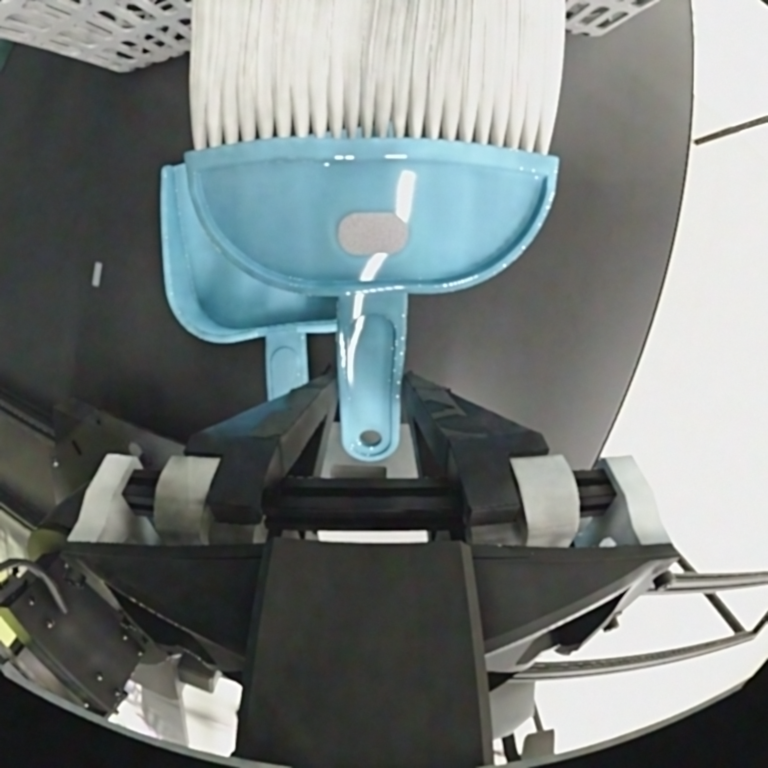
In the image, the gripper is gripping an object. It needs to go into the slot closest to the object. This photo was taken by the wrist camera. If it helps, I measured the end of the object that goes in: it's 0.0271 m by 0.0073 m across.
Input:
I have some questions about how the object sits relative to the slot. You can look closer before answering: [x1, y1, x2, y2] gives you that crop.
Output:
[190, 180, 500, 490]
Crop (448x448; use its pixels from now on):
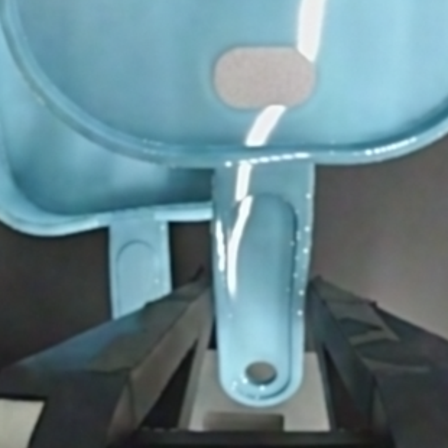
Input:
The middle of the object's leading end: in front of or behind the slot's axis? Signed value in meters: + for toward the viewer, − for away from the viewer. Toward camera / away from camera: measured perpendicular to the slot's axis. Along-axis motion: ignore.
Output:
+0.0006
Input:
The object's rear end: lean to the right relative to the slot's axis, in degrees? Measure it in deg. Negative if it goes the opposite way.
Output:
+1
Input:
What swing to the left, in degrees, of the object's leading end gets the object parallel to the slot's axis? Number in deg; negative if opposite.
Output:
-1
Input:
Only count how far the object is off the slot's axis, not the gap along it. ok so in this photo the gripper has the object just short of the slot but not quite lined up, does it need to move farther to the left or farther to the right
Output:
farther to the left
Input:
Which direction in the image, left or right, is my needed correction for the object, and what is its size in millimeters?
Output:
Left, 5.5 mm
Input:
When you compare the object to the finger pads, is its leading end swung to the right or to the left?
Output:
Left
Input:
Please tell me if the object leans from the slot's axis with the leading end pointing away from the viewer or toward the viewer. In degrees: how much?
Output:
Toward, 4 degrees
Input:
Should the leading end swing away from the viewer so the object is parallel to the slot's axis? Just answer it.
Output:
Yes
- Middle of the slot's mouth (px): (243, 422)
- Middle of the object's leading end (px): (259, 400)
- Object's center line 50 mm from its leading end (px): (262, 275)
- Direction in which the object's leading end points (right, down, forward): [-0.04, 0.82, 0.57]
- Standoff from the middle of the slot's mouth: 0.0135 m
